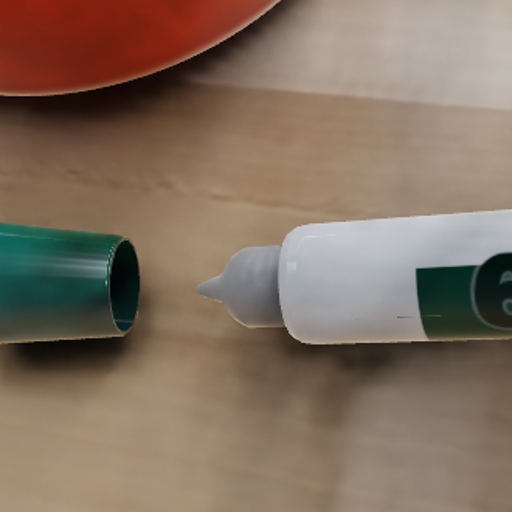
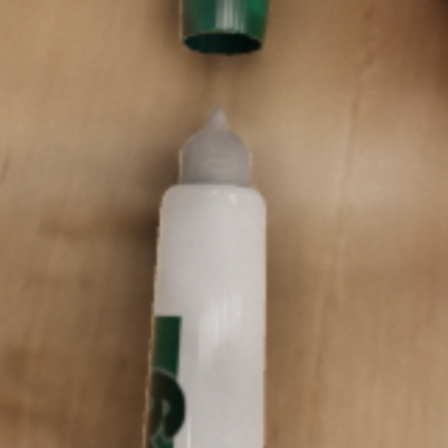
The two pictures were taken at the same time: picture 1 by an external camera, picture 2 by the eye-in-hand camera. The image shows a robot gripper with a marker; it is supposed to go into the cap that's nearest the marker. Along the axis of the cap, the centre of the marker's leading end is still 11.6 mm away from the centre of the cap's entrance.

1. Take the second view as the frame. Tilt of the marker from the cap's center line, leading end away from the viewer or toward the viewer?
Away
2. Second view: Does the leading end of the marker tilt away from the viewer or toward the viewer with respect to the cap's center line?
Away
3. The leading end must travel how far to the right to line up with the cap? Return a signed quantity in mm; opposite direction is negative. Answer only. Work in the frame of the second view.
+0.4
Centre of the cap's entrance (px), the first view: (125, 285)
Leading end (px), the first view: (198, 290)
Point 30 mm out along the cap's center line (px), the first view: (320, 290)
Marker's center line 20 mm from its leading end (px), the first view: (327, 283)
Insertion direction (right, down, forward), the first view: [-0.96, -0.03, 0.29]
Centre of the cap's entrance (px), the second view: (223, 44)
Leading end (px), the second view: (217, 107)
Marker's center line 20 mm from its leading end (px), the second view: (212, 223)
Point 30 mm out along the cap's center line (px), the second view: (215, 215)
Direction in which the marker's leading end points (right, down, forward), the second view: [0.05, -0.93, 0.36]
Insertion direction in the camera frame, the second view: [0.05, -0.97, 0.25]
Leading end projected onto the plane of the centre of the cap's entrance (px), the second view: (220, 44)
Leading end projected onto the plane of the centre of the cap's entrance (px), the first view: (124, 288)
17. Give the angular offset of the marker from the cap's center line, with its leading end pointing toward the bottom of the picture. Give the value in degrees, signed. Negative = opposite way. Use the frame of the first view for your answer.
+4
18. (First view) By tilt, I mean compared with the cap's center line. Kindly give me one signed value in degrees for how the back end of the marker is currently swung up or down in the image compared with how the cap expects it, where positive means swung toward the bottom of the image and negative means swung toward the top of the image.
-4°
